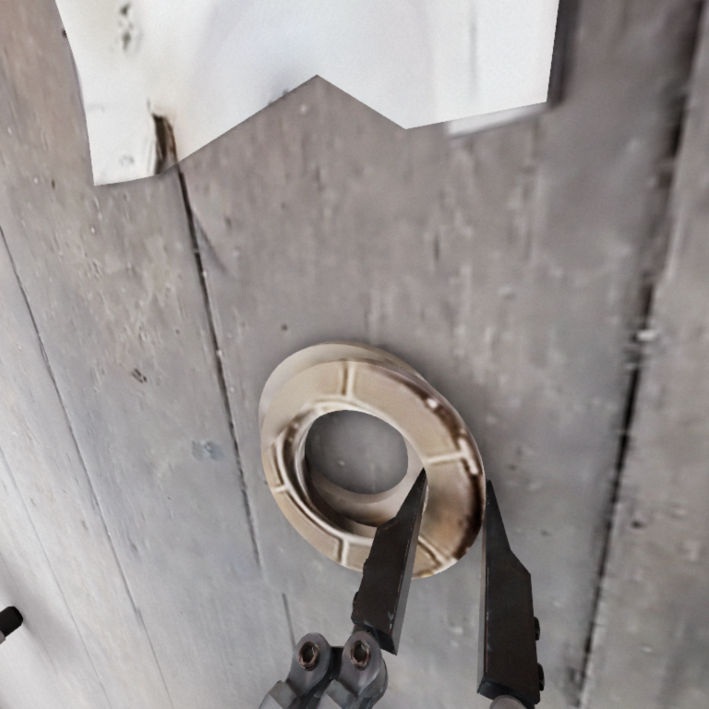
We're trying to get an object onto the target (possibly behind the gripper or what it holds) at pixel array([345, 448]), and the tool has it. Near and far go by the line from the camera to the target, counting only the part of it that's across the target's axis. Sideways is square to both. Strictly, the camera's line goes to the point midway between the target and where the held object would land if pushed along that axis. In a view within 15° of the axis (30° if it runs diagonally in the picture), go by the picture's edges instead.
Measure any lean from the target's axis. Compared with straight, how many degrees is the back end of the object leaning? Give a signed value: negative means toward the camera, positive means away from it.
-3.3°
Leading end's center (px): [362, 467]
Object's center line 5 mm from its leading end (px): [358, 473]
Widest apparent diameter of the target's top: 221 px
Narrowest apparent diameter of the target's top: 170 px
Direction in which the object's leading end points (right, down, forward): [0.38, -0.21, 0.90]
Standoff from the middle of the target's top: 4.9 mm
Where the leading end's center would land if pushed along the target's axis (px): [366, 461]
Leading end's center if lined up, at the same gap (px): [340, 454]
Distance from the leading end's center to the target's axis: 11.7 mm
